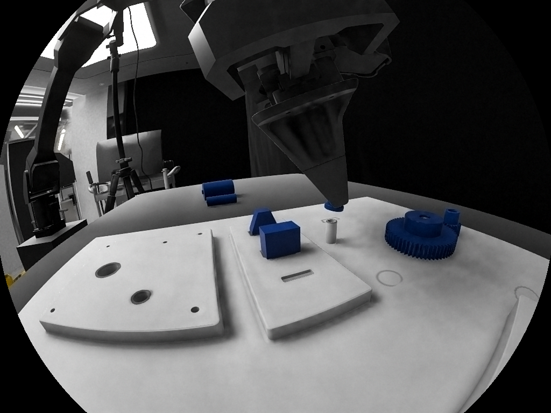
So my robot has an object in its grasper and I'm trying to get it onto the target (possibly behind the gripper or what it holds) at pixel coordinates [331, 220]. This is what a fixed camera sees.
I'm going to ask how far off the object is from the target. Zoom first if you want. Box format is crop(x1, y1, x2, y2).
crop(280, 140, 380, 240)
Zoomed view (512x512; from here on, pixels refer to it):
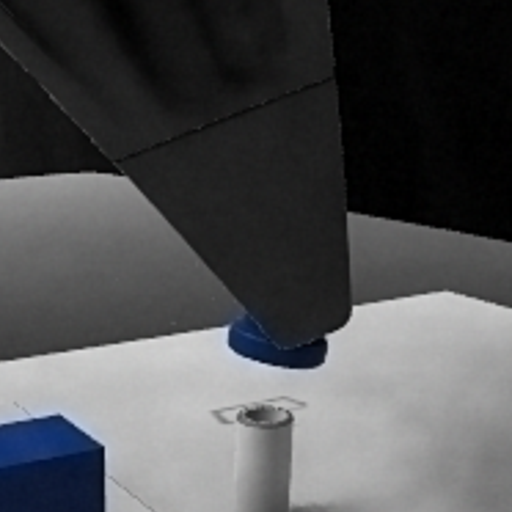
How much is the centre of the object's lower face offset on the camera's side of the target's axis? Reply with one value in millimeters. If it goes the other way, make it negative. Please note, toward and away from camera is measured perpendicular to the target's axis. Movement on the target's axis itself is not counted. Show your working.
Bottom at (275, 353), target at (265, 414)
Gap along the axis ≈ 8.5 mm
Pushed straight on, it lands at (273, 410)
Its miss has a component of 4.5 px away from the camera
Scale that way ≈ 2.29 px/mm
Offset = 4.5 / 2.29 = 2.0 mm
Answer: -2.0
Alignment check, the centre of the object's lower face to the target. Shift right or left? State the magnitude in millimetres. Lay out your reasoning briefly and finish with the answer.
Bottom at (275, 353), target at (265, 414)
Gap along the axis ≈ 8.5 mm
Pushed straight on, it lands at (273, 410)
Its miss has a component of 8.8 px right
Scale that way ≈ 6.84 px/mm
Offset = 8.8 / 6.84 = 1.3 mm
Answer: Left, 1.3 mm
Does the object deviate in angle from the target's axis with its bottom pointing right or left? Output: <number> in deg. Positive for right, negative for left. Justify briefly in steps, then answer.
Bottom at (275, 353)
10 mm back along its center line: (288, 285)
If it were straight, that would be at (276, 285)
The difference has a component of 12.4 px right
At about 7.03 px/mm, that's 12.4 / 7.03 = 1.8 mm
Its top leans asin(1.8 / 10) = 10° that way, so its bottom points left
Answer: -10
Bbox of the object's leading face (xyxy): [226, 338, 324, 370]
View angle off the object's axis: 76°
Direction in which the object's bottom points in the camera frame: [-0.12, 0.95, 0.28]
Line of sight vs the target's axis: 71°
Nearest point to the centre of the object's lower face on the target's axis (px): (266, 357)
